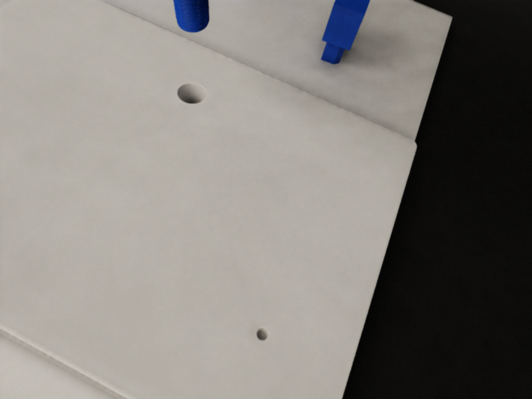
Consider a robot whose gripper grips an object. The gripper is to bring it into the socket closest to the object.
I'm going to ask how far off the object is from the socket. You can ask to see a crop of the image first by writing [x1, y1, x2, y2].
[60, 0, 290, 230]
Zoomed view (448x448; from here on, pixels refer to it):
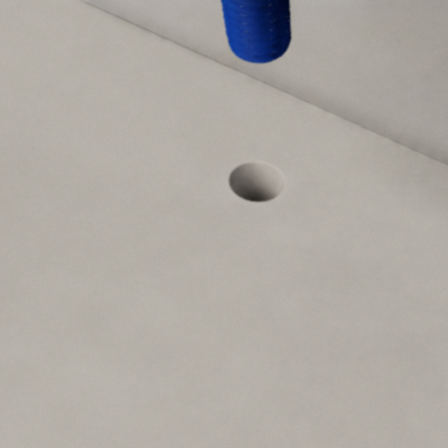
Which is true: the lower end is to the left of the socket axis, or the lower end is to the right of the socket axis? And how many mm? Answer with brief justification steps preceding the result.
Lower end at [259, 37], socket at [257, 181]
Gap along the axis ≈ 30.7 mm
Pushed straight in, it lands at [261, 207]
Its miss has a component of 3.9 px to the right
Scale that way ≈ 6.12 px/mm
Offset = 3.9 / 6.12 = 0.6 mm
Answer: 0.6 mm right
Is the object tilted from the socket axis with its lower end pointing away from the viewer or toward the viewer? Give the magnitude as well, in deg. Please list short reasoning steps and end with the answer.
If it were straight, the object would be seen about 55° from end-on
It's seen about 42° from end-on
Its tail end leans 55 - 42 = 13° toward the viewer, so its lower end points away from the viewer
Answer: 13 degrees away
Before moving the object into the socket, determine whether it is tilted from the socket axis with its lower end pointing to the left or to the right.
right
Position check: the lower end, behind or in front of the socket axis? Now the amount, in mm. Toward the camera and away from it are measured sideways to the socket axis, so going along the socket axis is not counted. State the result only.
5.9 mm in front
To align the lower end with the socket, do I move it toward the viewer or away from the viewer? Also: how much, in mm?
5.9 mm away
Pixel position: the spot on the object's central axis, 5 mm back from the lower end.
[256, 7]
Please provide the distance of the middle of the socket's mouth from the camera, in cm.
12.9 cm
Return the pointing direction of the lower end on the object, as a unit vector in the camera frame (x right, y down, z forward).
[-0.12, 0.27, 0.95]
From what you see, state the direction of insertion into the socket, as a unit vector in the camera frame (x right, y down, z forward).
[-0.16, 0.49, 0.86]
